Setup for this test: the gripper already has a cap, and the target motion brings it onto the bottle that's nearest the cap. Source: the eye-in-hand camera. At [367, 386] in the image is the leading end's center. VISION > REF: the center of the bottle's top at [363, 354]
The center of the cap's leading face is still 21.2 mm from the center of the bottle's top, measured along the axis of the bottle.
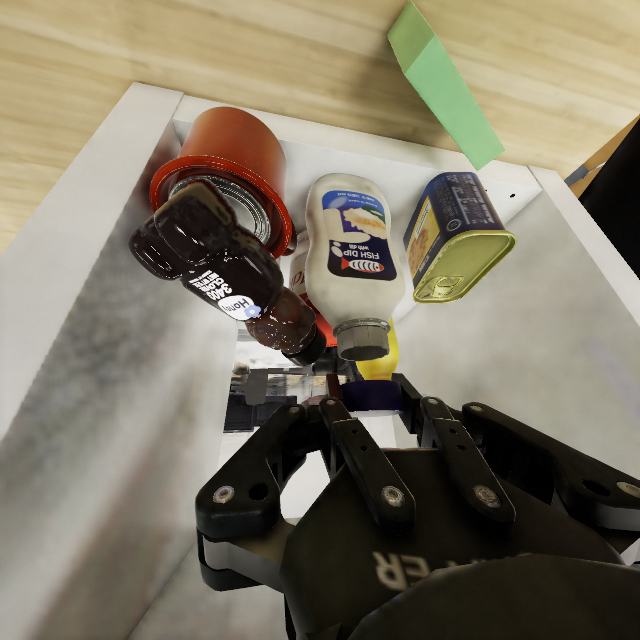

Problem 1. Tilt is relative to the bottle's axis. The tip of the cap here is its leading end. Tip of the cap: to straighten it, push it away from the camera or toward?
Toward

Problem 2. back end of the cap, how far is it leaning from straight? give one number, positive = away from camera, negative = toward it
-1.7°

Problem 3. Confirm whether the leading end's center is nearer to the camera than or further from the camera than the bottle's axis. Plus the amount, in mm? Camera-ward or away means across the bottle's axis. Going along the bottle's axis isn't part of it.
Hard to tell from this view: somewhere between 7 mm nearer and 4 mm further. I'd look again from closer, or from another side.

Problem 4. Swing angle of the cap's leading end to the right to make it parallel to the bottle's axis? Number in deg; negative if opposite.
-0.2

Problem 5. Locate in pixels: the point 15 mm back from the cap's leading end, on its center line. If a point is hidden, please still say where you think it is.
[369, 411]

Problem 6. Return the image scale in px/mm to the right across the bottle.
1.5

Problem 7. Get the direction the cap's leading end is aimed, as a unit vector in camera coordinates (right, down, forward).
[-0.01, -0.89, 0.47]

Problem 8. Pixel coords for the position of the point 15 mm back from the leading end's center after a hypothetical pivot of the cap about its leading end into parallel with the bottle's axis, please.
[369, 411]

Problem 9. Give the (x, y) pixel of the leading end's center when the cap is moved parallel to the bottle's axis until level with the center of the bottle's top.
[364, 354]
